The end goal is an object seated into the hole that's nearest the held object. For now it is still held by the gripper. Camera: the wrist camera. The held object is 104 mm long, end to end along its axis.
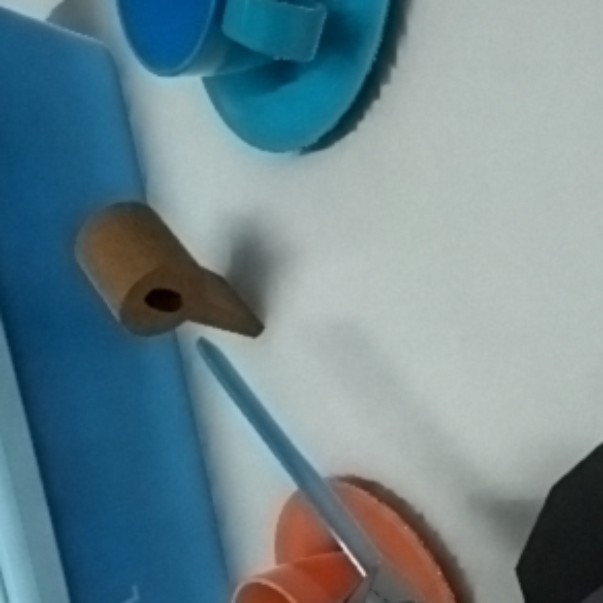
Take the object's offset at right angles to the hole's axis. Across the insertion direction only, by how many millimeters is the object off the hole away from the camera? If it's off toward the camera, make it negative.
-8 mm
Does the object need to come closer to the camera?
No.
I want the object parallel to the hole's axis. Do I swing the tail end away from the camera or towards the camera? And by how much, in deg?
5 deg towards
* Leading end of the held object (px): (201, 339)
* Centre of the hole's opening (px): (165, 300)
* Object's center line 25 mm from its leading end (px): (246, 399)
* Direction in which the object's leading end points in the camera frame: [-0.60, -0.72, 0.35]
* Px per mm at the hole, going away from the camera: 1.9
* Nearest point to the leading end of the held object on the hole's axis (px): (205, 354)
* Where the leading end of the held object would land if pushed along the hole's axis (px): (159, 284)
